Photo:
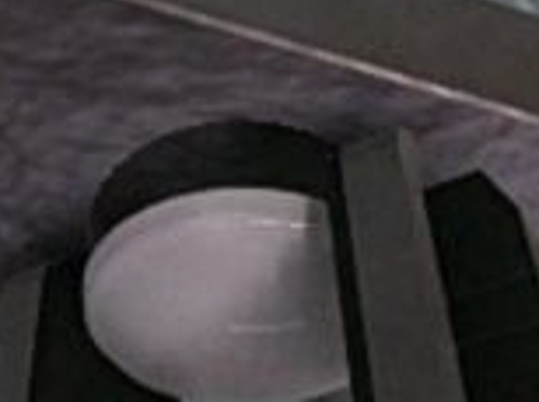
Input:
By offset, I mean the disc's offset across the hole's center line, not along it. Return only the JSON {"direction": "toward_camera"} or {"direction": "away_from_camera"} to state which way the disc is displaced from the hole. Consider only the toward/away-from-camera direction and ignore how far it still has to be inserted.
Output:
{"direction": "toward_camera"}

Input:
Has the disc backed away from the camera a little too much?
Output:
No

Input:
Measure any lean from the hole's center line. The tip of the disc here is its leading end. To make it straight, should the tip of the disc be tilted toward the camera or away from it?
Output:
The tip should be tilted 6° away from the camera.

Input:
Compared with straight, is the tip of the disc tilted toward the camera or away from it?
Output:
The tip is tilted 6° toward the camera.

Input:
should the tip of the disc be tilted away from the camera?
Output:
yes

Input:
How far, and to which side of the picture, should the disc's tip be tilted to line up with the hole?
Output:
2° to the left

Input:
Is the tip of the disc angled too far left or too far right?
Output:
Too far right
